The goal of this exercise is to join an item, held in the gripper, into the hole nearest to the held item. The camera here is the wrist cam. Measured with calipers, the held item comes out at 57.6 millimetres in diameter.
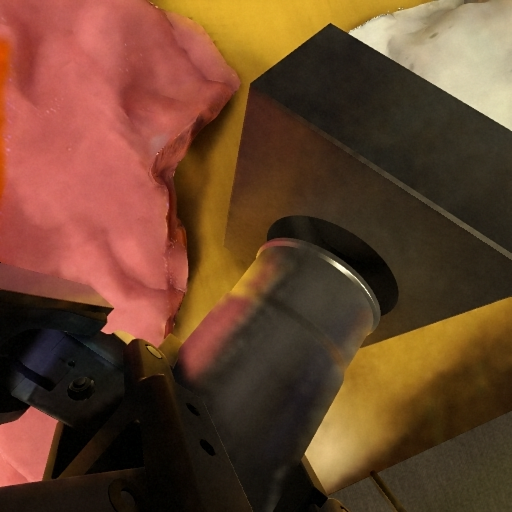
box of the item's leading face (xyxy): [258, 237, 380, 334]
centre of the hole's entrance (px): [325, 271]
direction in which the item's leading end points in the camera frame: [0.58, -0.66, 0.47]
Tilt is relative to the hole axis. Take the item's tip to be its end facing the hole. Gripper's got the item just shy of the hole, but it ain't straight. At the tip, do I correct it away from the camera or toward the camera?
Toward
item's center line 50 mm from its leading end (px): [243, 390]
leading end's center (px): [313, 289]
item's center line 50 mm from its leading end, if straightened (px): [244, 392]
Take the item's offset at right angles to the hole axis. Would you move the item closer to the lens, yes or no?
Yes
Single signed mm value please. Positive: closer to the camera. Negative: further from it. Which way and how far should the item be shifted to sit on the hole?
2.5
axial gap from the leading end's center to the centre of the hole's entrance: 9.6 mm
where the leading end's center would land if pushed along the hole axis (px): [323, 273]
